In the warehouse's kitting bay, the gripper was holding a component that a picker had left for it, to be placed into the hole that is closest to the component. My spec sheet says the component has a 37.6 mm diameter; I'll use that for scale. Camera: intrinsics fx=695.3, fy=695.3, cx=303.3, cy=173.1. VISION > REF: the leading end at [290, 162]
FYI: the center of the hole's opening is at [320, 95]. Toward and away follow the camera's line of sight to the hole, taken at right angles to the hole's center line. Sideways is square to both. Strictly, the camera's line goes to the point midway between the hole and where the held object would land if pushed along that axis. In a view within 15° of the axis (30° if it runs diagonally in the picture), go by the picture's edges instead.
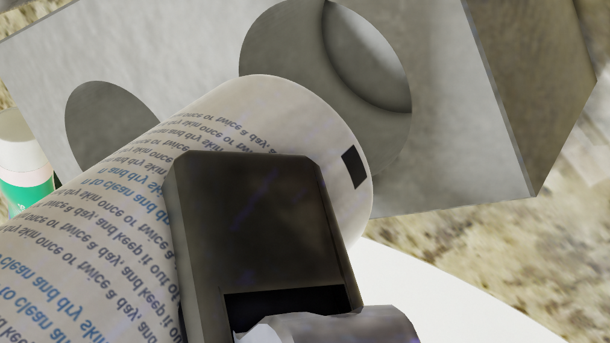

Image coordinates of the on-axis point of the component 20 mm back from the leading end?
[223, 219]
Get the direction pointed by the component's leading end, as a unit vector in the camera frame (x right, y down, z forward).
[0.54, -0.48, 0.69]
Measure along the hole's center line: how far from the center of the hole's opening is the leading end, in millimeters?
20.0 mm
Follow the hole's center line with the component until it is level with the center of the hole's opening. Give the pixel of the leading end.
[340, 118]
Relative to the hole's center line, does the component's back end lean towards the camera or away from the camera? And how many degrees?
3° away
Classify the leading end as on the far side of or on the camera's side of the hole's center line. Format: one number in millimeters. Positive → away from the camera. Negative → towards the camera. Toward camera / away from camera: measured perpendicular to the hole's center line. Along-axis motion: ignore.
-0.3
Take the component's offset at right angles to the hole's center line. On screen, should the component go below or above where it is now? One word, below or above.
above
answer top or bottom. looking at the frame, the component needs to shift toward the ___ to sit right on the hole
top
